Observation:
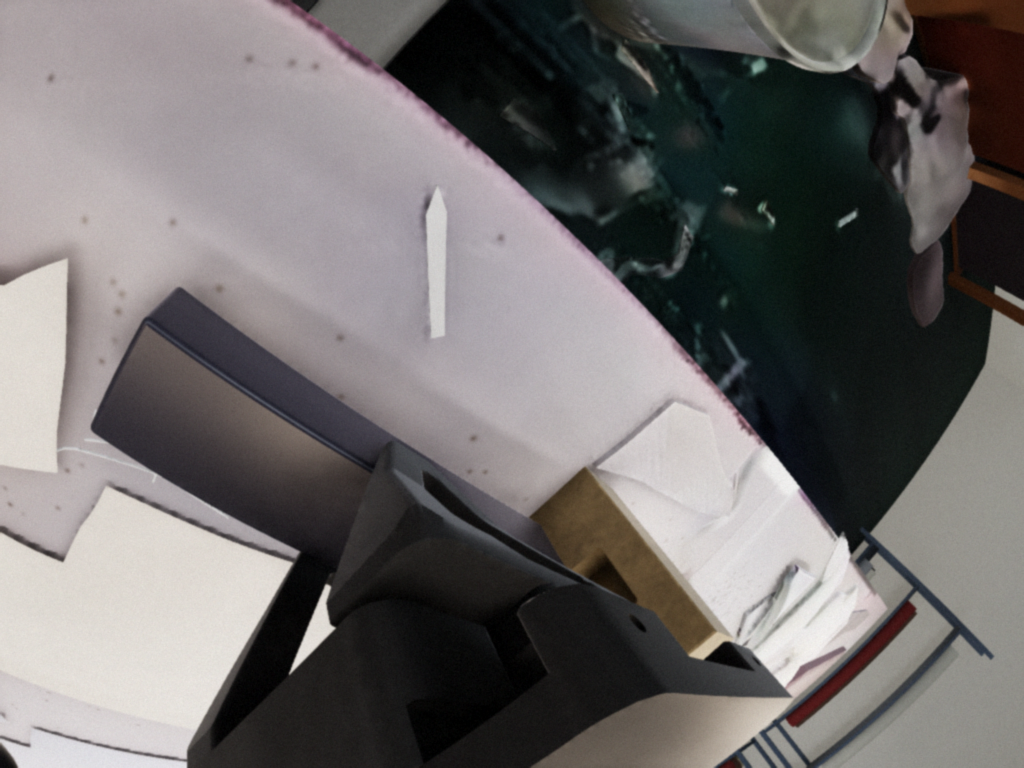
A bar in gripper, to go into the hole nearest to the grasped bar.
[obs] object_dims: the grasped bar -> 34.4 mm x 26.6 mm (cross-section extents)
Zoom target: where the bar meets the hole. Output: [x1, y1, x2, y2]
[110, 148, 730, 768]
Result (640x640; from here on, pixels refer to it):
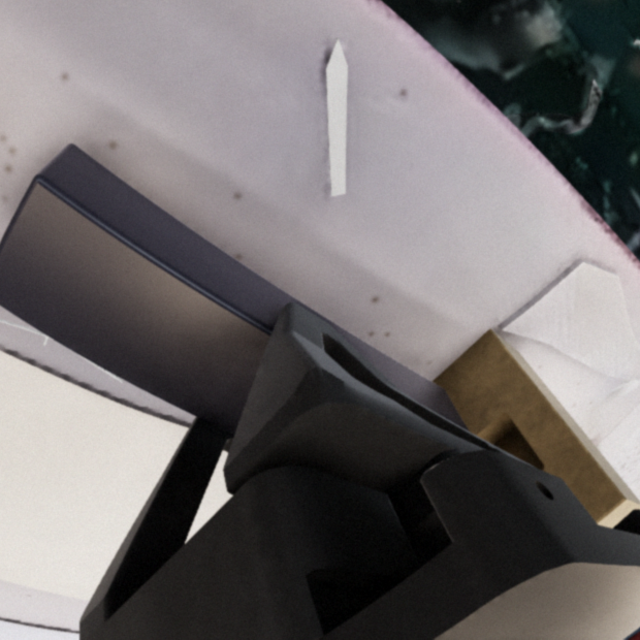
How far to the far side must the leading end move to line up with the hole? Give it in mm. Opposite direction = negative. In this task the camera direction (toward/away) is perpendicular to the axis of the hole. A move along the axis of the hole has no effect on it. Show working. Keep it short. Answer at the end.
Leading end at [425, 443], hole at [486, 469]
Gap along the axis ≈ 13.4 mm
Pushed straight in, it lands at [446, 452]
Its miss has a component of 44.2 px to the far side
Scale that way ≈ 2.29 px/mm
Offset = 44.2 / 2.29 = 19.3 mm
Answer: -19.3
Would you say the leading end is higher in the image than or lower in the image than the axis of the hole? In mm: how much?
Higher, 0.7 mm
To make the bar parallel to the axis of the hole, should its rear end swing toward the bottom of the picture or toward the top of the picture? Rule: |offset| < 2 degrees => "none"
none
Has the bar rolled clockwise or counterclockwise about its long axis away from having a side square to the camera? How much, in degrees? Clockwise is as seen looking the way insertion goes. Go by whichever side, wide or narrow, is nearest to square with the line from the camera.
Clockwise, 31 degrees
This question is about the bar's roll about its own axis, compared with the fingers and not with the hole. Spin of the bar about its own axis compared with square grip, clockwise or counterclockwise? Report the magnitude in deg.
Clockwise, 2 degrees
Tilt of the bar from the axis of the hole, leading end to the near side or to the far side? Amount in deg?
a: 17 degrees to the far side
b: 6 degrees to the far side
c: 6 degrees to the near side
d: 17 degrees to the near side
c
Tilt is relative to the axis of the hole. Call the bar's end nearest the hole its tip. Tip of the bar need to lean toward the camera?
No
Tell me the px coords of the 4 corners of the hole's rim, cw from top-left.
[433, 470], [505, 410], [545, 467], [466, 529]
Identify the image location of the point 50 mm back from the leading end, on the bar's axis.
[316, 392]
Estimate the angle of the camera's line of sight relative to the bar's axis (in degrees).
45 degrees
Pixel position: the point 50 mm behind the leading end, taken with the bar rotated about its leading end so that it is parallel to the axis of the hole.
[325, 399]
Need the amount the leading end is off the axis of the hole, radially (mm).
19.4 mm
